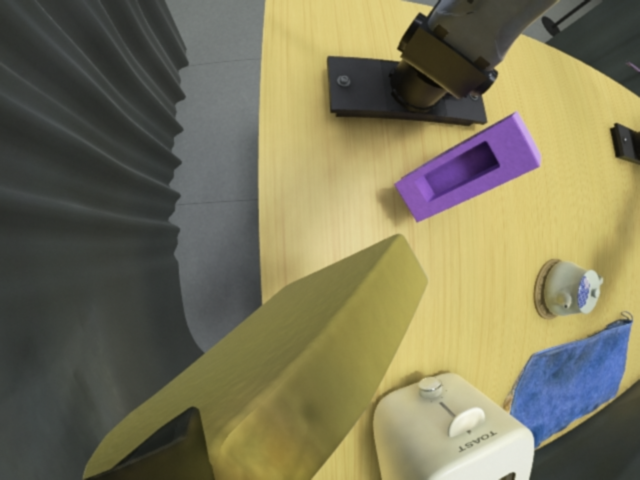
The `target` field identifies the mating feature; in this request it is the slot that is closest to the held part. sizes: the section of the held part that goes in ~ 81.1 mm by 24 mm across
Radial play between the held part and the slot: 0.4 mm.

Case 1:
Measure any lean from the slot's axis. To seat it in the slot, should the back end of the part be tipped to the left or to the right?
left

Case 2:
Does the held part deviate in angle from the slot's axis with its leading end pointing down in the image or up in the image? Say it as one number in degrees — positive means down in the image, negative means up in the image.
7.4

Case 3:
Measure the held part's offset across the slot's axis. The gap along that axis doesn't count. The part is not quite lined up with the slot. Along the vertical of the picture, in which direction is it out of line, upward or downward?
Downward

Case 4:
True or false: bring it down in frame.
False

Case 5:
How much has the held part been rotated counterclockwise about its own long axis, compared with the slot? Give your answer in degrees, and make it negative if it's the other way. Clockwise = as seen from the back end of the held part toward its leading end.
-0.4

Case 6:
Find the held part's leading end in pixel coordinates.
[348, 281]

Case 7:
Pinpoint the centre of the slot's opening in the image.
[455, 173]

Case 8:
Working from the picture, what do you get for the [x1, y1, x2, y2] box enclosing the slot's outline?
[413, 140, 501, 202]

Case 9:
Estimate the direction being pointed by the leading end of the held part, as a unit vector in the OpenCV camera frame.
[0.51, -0.40, 0.76]

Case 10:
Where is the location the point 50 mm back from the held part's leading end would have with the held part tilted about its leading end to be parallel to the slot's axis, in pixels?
[274, 347]

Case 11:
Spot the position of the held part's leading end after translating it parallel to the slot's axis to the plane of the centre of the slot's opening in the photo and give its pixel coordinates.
[453, 180]
